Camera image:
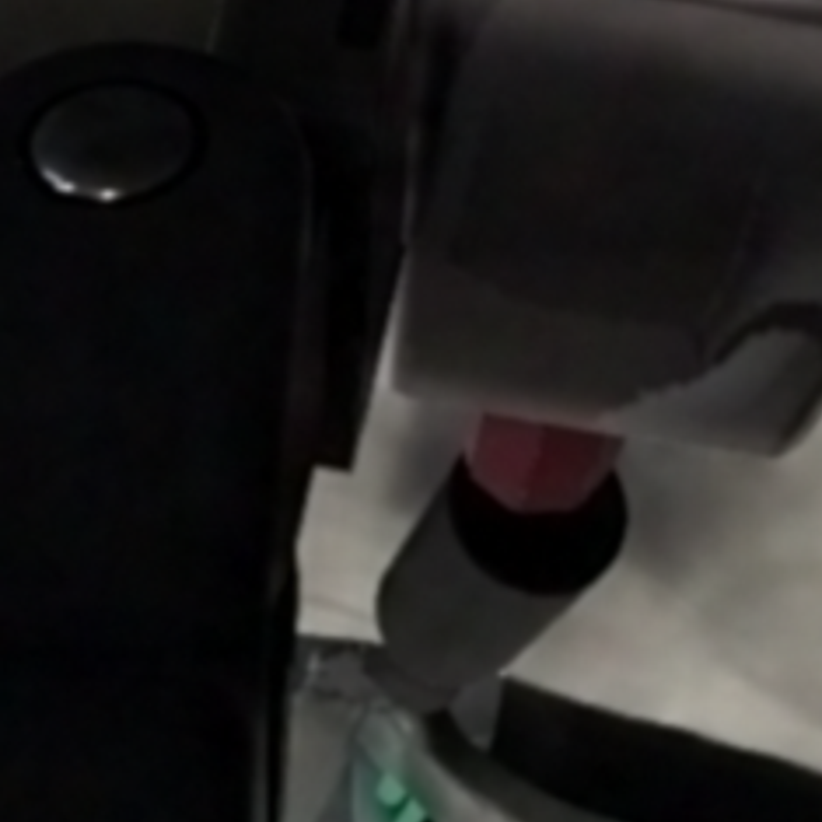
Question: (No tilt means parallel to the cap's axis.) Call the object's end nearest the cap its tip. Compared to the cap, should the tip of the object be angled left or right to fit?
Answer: Left.

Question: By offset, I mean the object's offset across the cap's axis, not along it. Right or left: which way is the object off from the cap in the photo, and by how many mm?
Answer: Left, 3.9 mm
